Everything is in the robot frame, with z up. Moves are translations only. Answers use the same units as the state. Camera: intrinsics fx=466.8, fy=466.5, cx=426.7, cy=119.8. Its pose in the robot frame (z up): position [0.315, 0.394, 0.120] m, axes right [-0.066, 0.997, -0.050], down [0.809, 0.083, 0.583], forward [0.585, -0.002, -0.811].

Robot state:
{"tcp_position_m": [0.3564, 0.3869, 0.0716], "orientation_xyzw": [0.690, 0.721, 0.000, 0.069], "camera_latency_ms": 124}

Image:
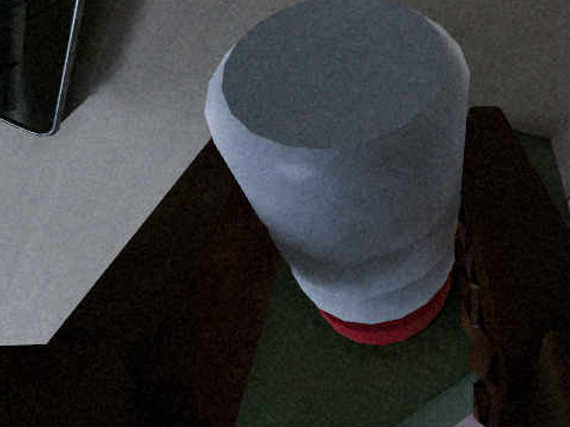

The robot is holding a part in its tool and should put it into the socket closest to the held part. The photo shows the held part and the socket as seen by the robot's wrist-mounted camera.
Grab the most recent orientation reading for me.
[0.690, 0.721, 0.000, 0.069]

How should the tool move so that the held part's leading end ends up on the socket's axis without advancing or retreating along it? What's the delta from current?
[-0.0006, -0.0006, -0.0027]

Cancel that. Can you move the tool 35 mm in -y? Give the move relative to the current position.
[0.0000, -0.0350, 0.0000]
